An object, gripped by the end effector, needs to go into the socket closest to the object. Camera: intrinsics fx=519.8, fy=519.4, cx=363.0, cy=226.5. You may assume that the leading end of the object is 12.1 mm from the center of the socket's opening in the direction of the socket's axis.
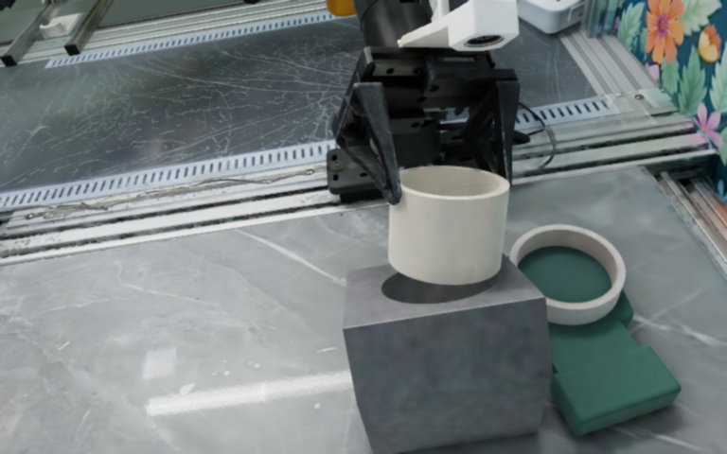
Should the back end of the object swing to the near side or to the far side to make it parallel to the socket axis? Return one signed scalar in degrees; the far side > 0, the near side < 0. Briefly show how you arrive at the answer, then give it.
If it were straight, the object would be seen about 72° from end-on
It's seen about 65° from end-on
Its back end leans 72 - 65 = 7° to the near side, so its leading end points to the far side
Answer: 7
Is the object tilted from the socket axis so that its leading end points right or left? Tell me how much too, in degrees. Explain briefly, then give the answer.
Leading end at (443, 258)
50 mm back along its center line: (448, 192)
If it were straight, that would be at (434, 191)
The difference has a component of 13.3 px right
At about 1.46 px/mm, that's 13.3 / 1.46 = 9.1 mm
Its back end leans asin(9.1 / 50) = 10° that way, so its leading end points left
Answer: Left, 10°
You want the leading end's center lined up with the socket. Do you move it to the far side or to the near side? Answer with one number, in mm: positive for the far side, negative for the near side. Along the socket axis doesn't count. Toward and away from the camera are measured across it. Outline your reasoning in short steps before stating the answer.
Leading end at (443, 258), socket at (438, 280)
Gap along the axis ≈ 12.1 mm
Pushed straight in, it lands at (445, 274)
Its miss has a component of 5.0 px to the far side
Scale that way ≈ 0.47 px/mm
Offset = 5.0 / 0.47 = 10.6 mm
Answer: -10.6
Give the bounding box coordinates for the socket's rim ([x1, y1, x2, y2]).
[381, 260, 499, 304]
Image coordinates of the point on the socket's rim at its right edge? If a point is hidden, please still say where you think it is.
(498, 273)
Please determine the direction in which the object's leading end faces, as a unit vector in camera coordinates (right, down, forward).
[-0.01, 0.93, 0.37]
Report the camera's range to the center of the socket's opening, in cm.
37.4 cm
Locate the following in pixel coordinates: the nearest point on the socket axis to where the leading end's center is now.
(436, 264)
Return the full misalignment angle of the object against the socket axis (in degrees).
13°
